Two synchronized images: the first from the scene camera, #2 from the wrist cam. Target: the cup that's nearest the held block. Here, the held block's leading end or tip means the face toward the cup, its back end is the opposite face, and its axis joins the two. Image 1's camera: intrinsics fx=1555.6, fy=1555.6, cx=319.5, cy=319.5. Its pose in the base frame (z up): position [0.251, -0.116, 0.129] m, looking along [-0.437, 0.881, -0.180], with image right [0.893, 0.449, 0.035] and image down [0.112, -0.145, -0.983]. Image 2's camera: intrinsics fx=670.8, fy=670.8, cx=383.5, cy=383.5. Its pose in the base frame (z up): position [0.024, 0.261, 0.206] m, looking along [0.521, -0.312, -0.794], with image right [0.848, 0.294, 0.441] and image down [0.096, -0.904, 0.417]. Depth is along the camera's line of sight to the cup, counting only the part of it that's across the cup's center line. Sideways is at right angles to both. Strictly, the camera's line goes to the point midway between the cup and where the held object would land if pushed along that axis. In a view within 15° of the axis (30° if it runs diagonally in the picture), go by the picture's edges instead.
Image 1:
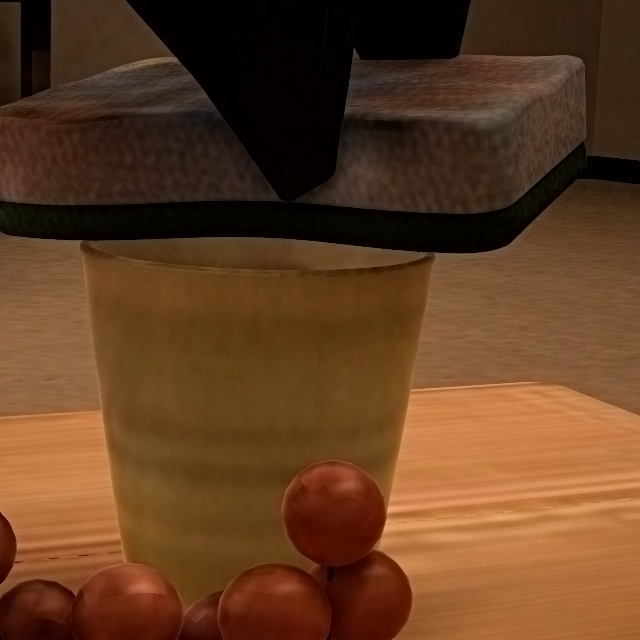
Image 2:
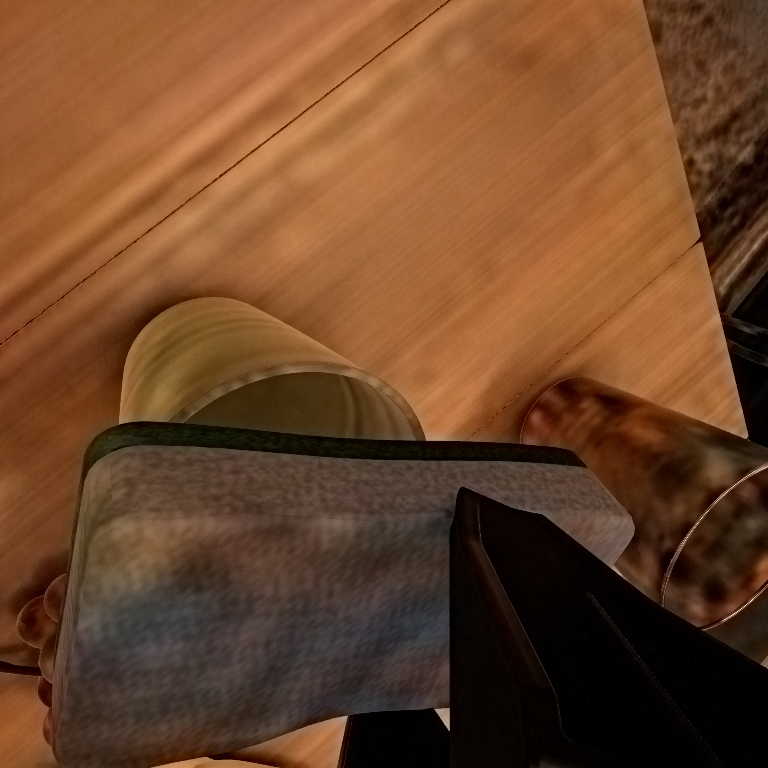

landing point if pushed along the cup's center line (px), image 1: (290, 250)
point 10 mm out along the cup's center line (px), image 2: (303, 538)
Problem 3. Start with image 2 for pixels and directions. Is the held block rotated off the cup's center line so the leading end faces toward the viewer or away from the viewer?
toward
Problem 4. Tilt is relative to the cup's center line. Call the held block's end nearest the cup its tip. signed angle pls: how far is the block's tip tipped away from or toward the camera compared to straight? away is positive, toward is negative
-6°
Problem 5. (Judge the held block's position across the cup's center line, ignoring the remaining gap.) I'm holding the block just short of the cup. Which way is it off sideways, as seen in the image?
Right.
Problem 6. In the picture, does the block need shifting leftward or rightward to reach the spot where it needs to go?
It needs shifting leftward.
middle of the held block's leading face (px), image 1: (292, 202)
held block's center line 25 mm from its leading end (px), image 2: (374, 641)
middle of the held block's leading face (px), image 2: (338, 550)
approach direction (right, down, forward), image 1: [-0.04, 0.98, 0.18]
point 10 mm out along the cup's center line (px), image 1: (259, 198)
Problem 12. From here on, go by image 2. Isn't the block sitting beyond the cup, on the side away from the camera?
Yes
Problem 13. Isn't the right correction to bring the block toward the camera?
Yes
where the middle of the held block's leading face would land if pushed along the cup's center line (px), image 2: (321, 524)
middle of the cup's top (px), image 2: (288, 513)
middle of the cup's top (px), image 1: (258, 244)
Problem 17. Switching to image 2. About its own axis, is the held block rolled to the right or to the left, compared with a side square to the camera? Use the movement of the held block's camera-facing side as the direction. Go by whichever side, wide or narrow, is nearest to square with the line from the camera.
right
